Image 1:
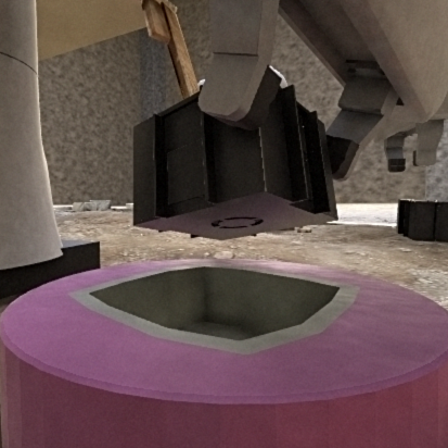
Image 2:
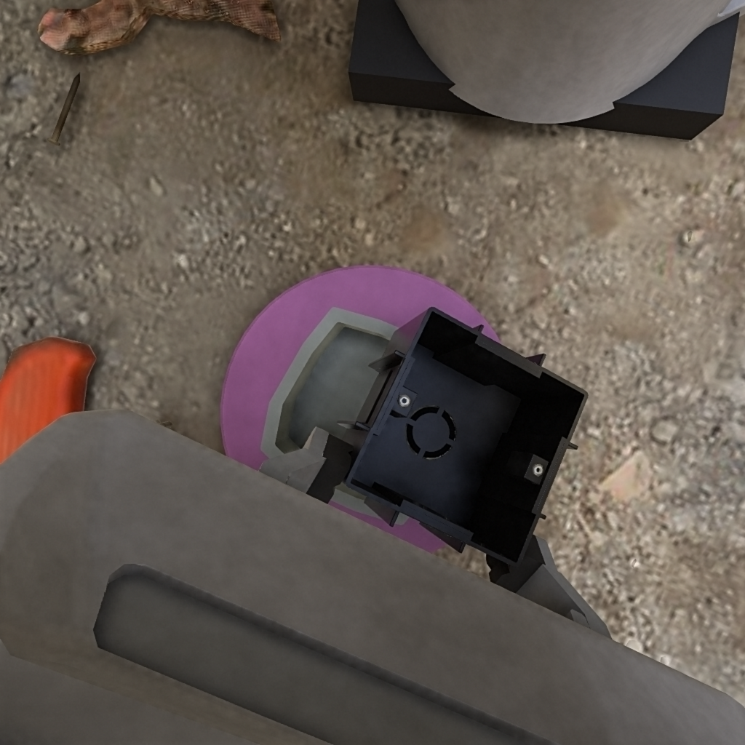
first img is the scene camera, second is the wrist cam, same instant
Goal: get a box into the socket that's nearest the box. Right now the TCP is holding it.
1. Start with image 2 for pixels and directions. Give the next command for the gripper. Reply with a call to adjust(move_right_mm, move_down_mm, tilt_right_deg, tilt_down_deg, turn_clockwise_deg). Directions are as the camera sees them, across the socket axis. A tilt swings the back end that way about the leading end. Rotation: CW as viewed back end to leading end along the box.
adjust(-27.5, -4.4, -15, 6, 0)
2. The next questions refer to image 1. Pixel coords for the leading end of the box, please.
(236, 223)
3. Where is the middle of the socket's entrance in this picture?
(215, 290)
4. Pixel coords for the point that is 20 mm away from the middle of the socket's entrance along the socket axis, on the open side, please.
(214, 234)
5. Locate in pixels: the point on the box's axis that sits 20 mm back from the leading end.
(233, 178)
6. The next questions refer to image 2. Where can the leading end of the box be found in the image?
(430, 432)
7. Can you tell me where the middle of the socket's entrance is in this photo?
(367, 415)
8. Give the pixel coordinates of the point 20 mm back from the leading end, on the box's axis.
(446, 433)
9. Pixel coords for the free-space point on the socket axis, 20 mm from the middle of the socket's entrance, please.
(364, 420)
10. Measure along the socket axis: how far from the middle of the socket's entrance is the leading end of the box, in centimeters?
2.2 cm
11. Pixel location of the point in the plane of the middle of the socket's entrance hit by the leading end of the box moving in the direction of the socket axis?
(427, 425)
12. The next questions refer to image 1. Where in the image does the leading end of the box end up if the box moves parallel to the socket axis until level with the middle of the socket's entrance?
(237, 274)
